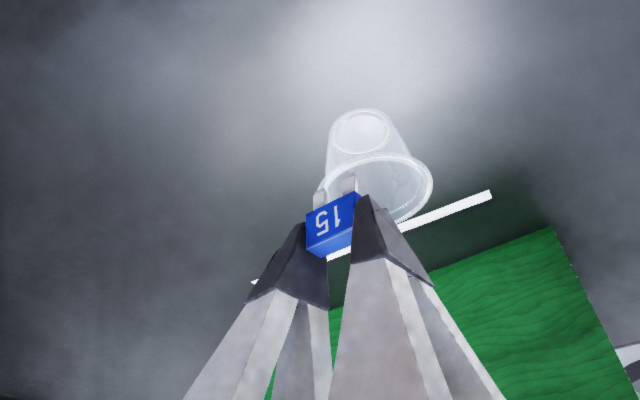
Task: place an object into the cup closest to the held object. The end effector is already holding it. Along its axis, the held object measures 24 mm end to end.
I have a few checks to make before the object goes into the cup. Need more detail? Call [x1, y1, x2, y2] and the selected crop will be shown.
[180, 0, 500, 320]
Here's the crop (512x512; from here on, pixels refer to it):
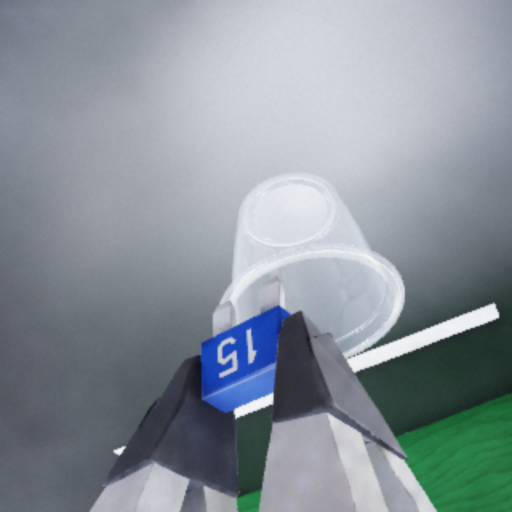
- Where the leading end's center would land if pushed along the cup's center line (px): (243, 268)
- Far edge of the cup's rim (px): (318, 360)
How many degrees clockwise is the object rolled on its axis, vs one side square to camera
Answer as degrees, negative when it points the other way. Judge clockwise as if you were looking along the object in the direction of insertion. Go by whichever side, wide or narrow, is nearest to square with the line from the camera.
-35
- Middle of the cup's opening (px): (311, 315)
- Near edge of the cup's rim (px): (304, 260)
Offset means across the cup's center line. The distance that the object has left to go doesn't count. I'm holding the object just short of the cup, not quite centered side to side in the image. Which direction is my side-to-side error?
Leftward.
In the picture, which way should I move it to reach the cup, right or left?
right
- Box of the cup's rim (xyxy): [232, 258, 392, 362]
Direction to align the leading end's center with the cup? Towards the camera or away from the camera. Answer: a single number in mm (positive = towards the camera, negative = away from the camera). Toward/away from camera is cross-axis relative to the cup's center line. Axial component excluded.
-20.0
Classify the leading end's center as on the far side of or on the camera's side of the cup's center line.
Camera's side
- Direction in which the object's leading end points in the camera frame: [-0.03, -0.80, 0.60]
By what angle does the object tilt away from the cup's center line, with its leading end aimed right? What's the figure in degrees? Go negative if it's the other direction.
4
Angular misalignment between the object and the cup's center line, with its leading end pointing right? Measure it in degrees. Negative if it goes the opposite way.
4
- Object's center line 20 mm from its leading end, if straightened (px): (258, 370)
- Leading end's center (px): (246, 291)
